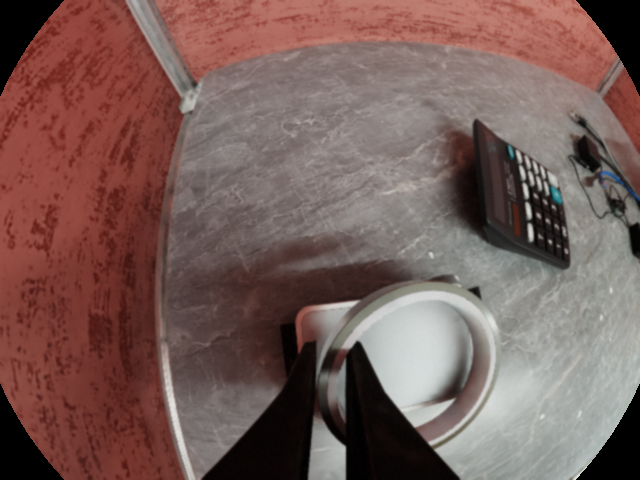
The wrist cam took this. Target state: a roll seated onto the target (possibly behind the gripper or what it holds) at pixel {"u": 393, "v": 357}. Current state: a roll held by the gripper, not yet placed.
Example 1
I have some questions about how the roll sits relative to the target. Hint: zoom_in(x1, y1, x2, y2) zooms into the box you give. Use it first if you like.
zoom_in(240, 170, 550, 480)
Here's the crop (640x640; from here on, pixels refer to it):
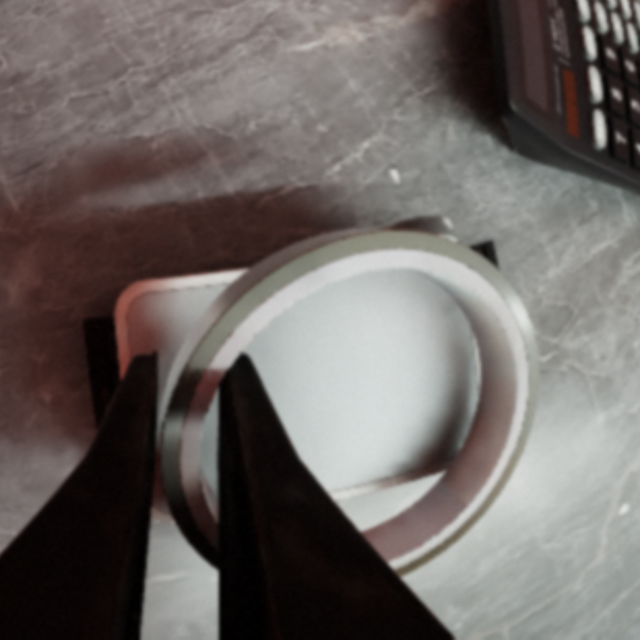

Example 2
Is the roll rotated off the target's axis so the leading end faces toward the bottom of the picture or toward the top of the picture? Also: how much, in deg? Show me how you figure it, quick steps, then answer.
Leading end at x=351, y=414
10 mm back along its center line: x=366, y=430
If it were straight, that would be at x=363, y=422
The difference has a component of 8.1 px toward the bottom of the picture
At about 4.2 px/mm, that's 8.1 / 4.2 = 1.9 mm
Its back end leans asin(1.9 / 10) = 11° that way, so its leading end points toward the top of the picture
Answer: up, 11°

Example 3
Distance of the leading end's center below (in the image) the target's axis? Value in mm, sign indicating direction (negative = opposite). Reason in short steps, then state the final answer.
Leading end at x=351, y=414, target at x=316, y=386
Gap along the axis ≈ 12.5 mm
Pushed straight on, it lands at x=338, y=406
Its miss has a component of 21.9 px toward the bottom of the picture
Scale that way ≈ 3.62 px/mm
Offset = 21.9 / 3.62 = 6.0 mm
Answer: 6.0

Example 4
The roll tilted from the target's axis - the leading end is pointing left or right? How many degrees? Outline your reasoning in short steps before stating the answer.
Leading end at x=351, y=414
10 mm back along its center line: x=366, y=430
If it were straight, that would be at x=363, y=422
The difference has a component of 3.7 px right
At about 4.28 px/mm, that's 3.7 / 4.28 = 0.9 mm
Its back end leans asin(0.9 / 10) = 5° that way, so its leading end points left
Answer: left, 5°

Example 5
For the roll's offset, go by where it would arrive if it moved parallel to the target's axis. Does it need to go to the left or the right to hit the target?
left

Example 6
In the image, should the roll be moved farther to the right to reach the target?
No

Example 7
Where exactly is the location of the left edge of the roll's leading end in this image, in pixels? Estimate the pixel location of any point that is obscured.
x=160, y=430

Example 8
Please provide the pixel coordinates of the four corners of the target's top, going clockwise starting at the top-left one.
x=109, y=282, x=464, y=227, x=493, y=455, x=136, y=527

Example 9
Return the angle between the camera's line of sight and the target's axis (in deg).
15°

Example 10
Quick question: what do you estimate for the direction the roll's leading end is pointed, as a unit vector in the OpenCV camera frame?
[0.00, 0.15, 0.99]
